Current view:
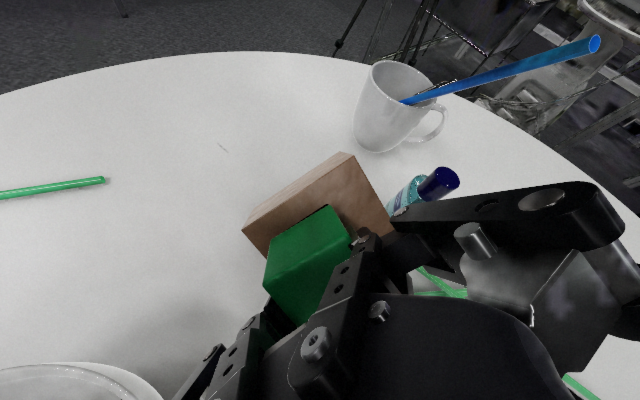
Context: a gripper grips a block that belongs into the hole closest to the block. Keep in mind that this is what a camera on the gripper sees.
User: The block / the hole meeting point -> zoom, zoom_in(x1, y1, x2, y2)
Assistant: zoom_in(220, 160, 380, 320)
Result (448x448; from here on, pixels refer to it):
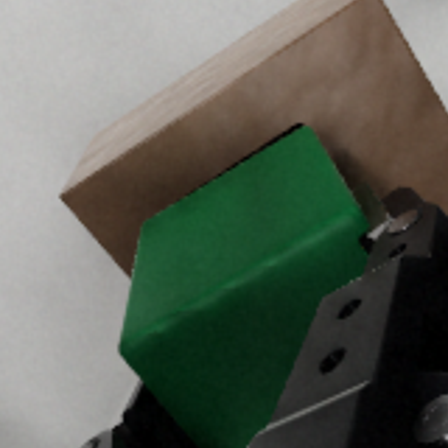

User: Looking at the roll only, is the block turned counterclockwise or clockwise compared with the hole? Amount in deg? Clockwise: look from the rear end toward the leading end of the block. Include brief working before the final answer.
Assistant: Across its leading end, its midline runs from (192, 292) to (353, 197)
Matched to the hole, that would run from (194, 295) to (351, 194)
So it's rolled about 3° clockwise
Answer: Clockwise, 3°

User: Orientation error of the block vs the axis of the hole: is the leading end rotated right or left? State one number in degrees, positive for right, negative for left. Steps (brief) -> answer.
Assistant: Leading end at (272, 245)
30 mm back along its center line: (289, 313)
If it were straight, that would be at (286, 312)
The difference has a component of 2.5 px right
At about 4.64 px/mm, that's 2.5 / 4.64 = 0.5 mm
Its rear end leans asin(0.5 / 30) = 1° that way, so its leading end points left
Answer: -1

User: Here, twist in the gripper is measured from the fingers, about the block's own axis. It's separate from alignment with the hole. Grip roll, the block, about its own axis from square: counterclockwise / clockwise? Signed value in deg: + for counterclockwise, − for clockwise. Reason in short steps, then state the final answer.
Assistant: Across its leading end, its midline runs from (192, 292) to (353, 197)
Square in the fingers, that would run from (198, 299) to (348, 189)
So it's rolled about 7° clockwise
Answer: -7

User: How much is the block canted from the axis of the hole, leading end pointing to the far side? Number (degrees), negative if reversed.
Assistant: -1

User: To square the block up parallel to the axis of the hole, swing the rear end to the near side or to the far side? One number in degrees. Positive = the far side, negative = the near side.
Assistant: -1

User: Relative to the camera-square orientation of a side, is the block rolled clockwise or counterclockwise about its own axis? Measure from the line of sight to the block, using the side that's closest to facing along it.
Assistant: Counterclockwise
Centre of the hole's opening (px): (273, 241)
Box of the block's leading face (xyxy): [139, 121, 395, 356]
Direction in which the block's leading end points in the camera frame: [-0.13, -0.28, 0.95]
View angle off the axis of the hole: 29°
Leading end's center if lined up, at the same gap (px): (276, 255)
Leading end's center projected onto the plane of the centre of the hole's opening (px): (269, 232)
